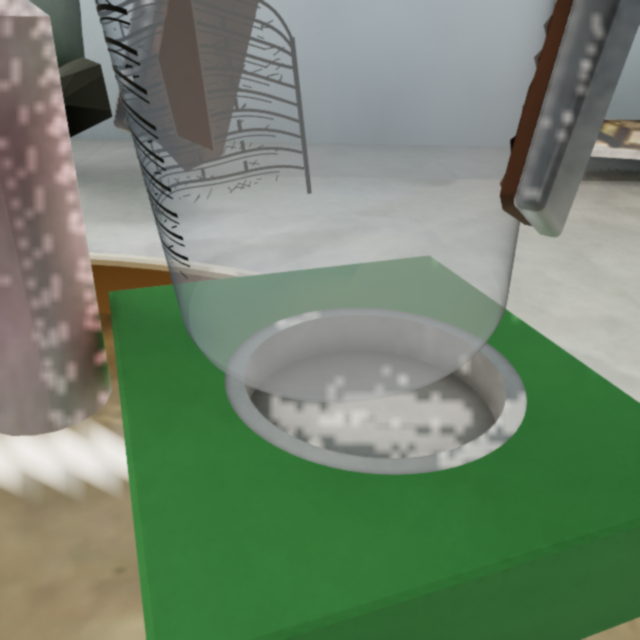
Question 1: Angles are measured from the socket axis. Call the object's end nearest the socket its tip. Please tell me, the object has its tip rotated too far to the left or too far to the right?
Too far to the right.
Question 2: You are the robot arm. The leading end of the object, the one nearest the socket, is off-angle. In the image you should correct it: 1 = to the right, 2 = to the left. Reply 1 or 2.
2
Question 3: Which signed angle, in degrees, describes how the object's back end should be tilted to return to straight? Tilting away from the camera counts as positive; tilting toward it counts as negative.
+12°
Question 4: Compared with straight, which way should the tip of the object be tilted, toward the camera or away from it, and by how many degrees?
Toward the camera, 12°
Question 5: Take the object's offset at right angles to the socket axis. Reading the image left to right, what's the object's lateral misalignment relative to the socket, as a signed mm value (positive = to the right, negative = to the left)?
-8.5 mm
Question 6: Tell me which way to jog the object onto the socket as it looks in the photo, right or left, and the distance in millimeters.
Right, 8.5 millimeters
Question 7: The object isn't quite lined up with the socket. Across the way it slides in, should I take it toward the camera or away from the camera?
away
